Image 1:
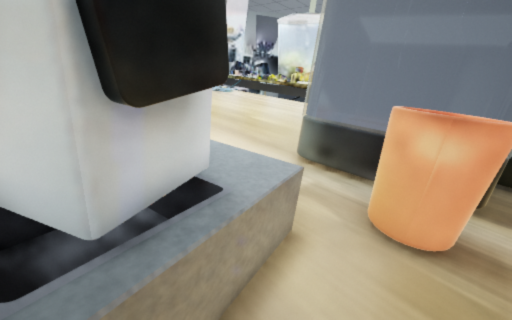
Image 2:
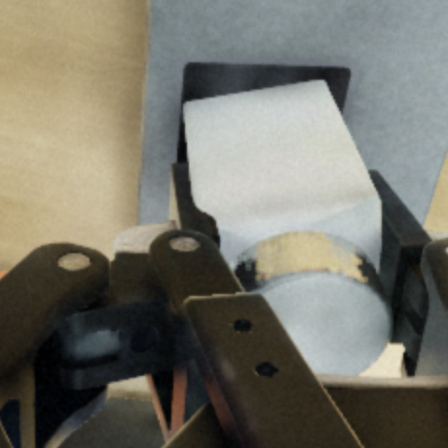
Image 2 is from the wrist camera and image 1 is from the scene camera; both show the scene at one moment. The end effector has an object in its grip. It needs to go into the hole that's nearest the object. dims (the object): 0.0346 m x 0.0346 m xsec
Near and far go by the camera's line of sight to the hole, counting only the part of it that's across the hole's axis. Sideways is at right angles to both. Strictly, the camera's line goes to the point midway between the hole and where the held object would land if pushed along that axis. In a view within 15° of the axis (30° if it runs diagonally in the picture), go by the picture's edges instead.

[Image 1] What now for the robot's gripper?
Turn the object 13 degrees clockwise, as seen from its back end. Then slide it straight in.
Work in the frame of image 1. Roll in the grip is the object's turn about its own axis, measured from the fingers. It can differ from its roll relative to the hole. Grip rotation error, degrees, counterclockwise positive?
+12°
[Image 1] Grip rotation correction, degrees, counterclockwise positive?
-12°
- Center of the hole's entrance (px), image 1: (98, 189)
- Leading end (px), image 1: (106, 177)
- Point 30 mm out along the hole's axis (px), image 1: (80, 41)
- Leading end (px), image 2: (259, 148)
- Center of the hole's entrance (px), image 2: (257, 135)
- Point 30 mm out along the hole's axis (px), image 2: (275, 208)
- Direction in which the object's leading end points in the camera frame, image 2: [0.02, -0.54, 0.84]
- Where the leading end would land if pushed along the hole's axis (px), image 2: (258, 143)
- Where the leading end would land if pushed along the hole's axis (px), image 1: (107, 185)
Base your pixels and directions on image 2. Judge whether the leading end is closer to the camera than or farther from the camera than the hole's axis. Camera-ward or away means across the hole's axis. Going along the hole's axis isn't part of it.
Farther
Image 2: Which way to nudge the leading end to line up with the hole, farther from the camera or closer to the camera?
Closer
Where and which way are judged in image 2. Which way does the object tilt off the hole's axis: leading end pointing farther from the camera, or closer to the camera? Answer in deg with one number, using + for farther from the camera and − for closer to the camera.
1
